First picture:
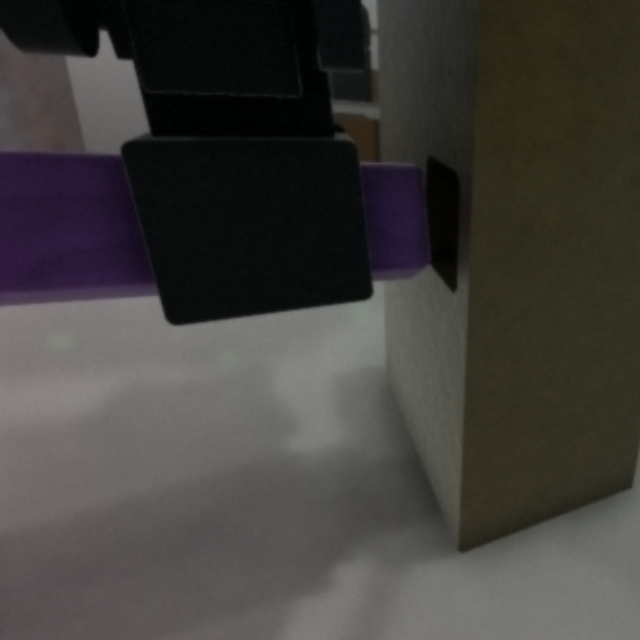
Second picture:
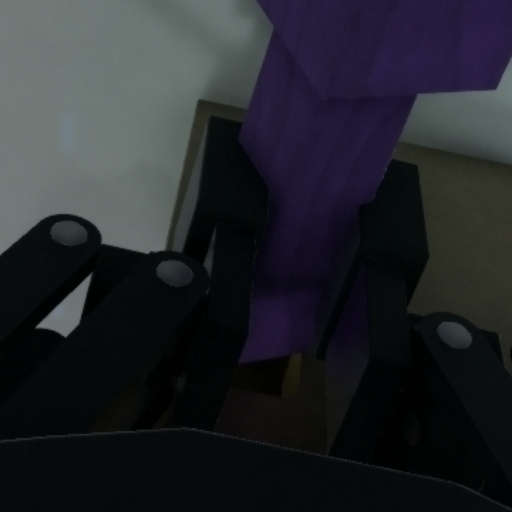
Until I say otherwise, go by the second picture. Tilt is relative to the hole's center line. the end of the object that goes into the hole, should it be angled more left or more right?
right
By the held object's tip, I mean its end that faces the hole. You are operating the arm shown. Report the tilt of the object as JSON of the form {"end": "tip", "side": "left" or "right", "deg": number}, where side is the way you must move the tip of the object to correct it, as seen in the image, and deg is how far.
{"end": "tip", "side": "right", "deg": 3.6}
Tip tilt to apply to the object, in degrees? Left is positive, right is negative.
-3.6°
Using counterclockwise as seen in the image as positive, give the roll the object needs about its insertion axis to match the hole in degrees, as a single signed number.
-28.1
